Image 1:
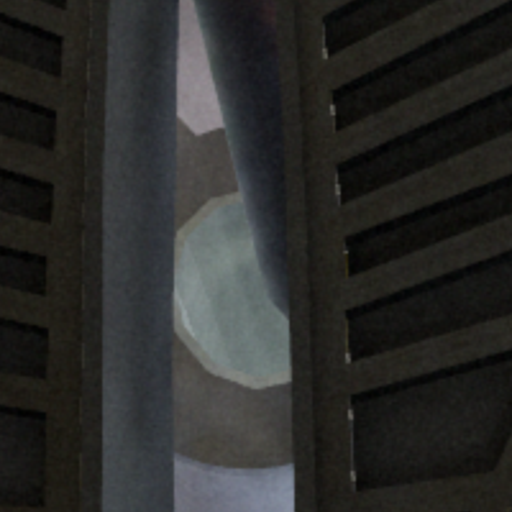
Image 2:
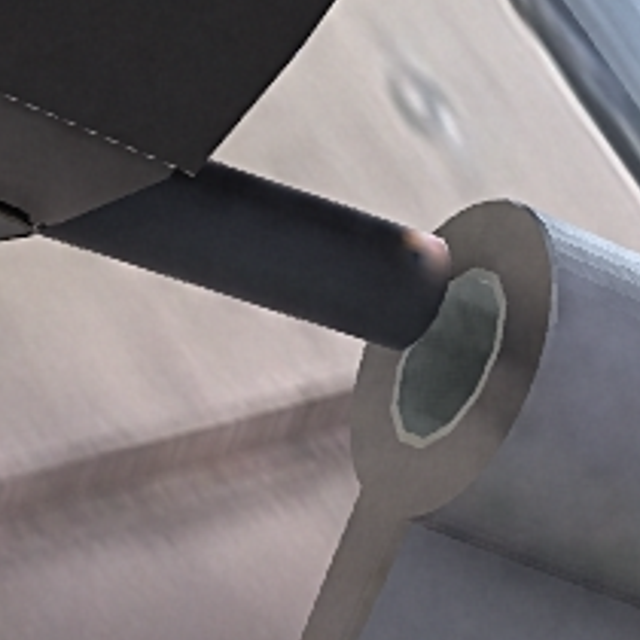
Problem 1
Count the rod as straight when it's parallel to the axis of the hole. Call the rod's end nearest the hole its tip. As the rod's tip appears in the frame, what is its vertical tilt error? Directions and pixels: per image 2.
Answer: Tip tilted up

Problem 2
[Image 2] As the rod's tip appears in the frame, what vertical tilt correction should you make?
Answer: Tip tilted down

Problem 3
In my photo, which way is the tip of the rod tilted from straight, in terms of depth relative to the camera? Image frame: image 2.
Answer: Toward the camera

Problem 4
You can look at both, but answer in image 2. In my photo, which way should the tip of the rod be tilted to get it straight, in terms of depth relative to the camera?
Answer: Away from the camera

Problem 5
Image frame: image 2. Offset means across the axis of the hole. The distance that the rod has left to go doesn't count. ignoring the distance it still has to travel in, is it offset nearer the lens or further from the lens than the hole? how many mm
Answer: further from the lens, 3.9 mm

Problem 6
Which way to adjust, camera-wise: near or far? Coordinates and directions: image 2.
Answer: Near.

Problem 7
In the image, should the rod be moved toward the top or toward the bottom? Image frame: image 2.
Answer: Bottom

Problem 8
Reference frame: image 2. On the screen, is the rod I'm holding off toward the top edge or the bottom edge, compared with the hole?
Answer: top
